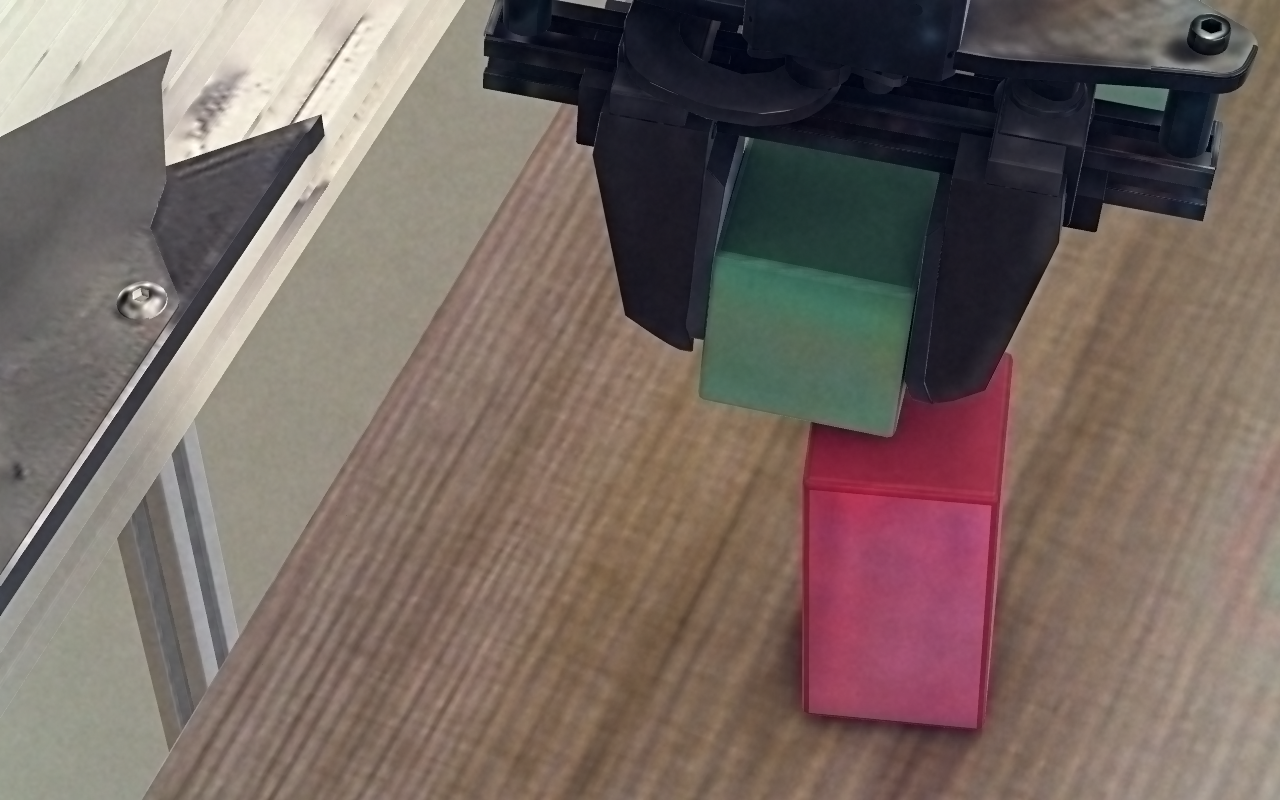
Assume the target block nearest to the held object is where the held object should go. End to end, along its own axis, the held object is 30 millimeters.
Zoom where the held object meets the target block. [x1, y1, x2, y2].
[480, 40, 1240, 800]
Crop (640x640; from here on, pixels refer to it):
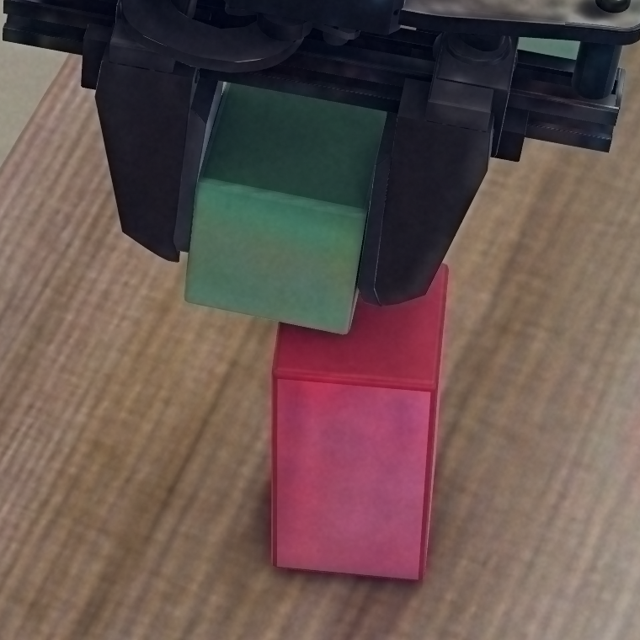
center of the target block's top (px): (361, 315)
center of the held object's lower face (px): (280, 263)
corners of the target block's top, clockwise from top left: (287, 245), (450, 259), (438, 387), (270, 373)
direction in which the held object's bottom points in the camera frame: [-0.06, 0.69, 0.72]
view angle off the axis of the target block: 39.2°
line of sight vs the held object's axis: 44.8°
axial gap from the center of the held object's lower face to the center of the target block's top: 8 mm
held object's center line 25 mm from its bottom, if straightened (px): (280, 168)
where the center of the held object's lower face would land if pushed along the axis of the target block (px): (280, 291)
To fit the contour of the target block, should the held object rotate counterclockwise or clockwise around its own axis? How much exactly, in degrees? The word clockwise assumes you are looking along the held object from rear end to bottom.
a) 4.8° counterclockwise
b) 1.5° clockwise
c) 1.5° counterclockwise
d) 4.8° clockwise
a
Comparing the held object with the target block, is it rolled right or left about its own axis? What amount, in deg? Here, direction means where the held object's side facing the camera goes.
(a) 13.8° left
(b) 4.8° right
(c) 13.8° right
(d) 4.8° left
d
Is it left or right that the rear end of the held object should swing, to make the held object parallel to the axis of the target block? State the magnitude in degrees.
left, 5.2°
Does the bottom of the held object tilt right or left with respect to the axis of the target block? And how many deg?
left, 5.2°
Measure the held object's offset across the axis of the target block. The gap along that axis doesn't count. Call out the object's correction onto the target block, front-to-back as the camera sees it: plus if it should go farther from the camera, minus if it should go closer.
-5 mm
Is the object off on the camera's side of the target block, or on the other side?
the other side
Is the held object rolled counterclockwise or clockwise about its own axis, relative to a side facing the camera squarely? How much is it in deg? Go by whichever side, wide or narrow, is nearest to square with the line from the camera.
clockwise, 5.1°
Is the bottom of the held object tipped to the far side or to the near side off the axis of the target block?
near side
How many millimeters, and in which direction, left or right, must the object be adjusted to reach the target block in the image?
14 mm, right
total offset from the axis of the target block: 15 mm
